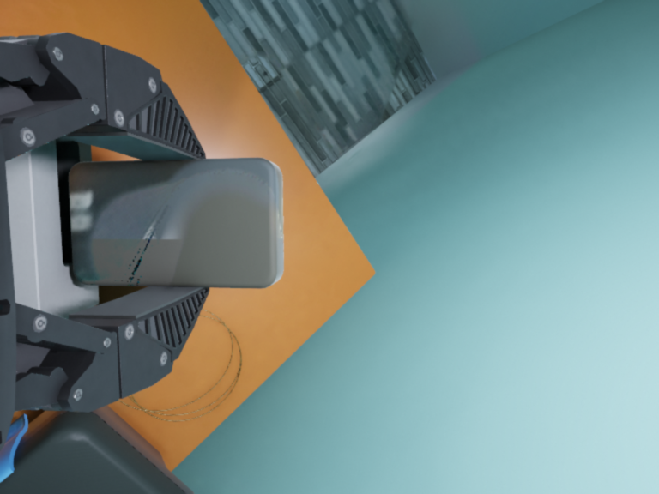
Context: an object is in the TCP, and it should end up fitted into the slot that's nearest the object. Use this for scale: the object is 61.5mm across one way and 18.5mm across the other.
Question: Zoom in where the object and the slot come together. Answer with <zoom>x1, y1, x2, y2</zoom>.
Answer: <zoom>0, 70, 390, 460</zoom>
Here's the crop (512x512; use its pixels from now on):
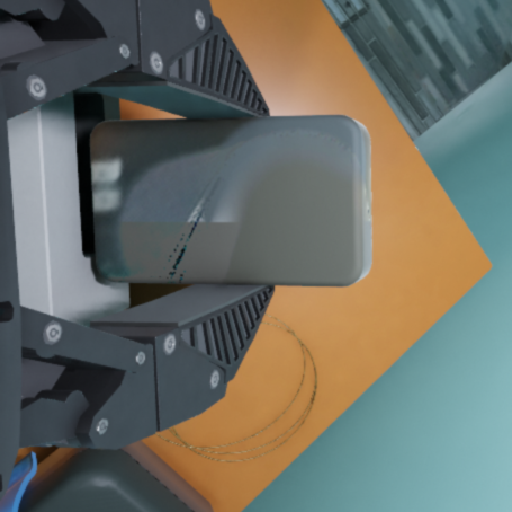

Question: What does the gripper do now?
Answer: Swing the object's back end 16° farther from the camera, pivoting on its leading end. Move the object 11.4 mm up in the image and 2.0 mm farther from the camera. Then push it straight in.

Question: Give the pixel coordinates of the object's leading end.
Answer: (107, 202)

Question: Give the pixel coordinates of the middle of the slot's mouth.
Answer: (93, 173)

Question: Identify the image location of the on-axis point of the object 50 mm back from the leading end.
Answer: (226, 201)

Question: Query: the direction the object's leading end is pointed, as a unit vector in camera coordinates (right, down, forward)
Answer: [-0.99, -0.01, 0.13]

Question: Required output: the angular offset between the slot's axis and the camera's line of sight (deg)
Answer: 64°

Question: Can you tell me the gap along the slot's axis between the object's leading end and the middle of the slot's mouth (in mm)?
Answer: 5.4 mm

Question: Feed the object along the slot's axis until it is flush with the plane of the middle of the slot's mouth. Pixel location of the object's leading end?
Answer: (92, 202)
